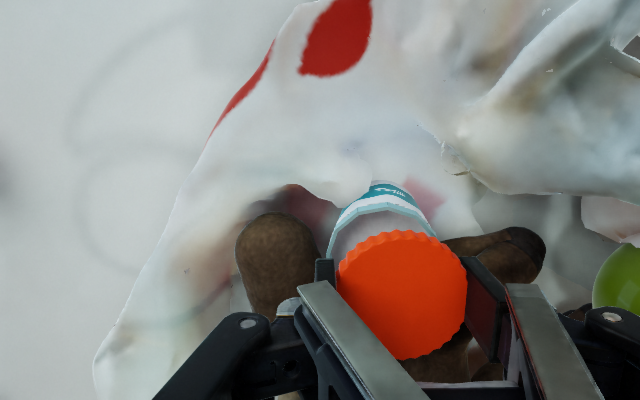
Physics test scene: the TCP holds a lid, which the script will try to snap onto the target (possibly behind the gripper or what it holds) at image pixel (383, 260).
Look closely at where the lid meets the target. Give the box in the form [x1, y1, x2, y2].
[270, 170, 500, 400]
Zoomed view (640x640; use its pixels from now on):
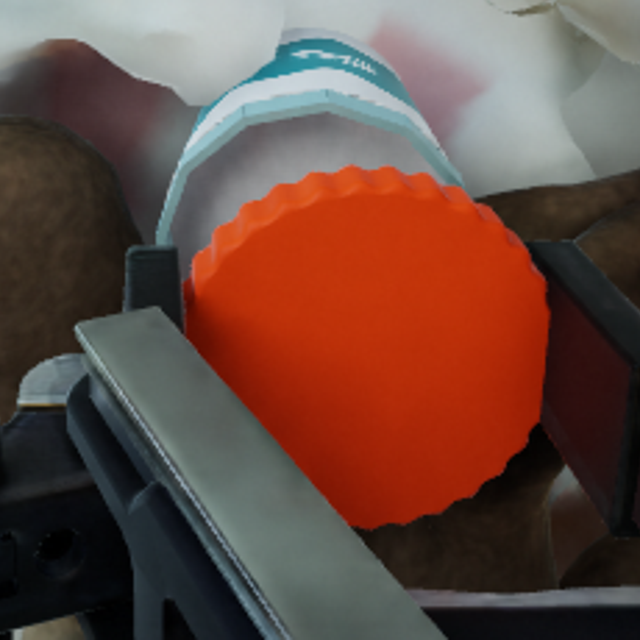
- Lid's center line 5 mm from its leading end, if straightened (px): (357, 357)
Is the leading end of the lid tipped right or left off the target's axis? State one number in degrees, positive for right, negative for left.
-7
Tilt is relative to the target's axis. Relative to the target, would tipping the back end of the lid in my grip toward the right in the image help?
No
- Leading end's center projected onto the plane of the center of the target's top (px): (351, 305)
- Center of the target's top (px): (314, 252)
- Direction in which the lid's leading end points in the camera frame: [-0.01, -0.28, 0.96]
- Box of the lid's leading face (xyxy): [168, 162, 541, 499]
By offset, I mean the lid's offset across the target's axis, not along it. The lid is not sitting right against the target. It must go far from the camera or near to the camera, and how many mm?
Near to the camera, by 9.0 mm.
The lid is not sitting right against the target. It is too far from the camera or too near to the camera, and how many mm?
Too far from the camera, by 9.0 mm.
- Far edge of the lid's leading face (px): (370, 498)
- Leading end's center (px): (355, 338)
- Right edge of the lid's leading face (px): (543, 315)
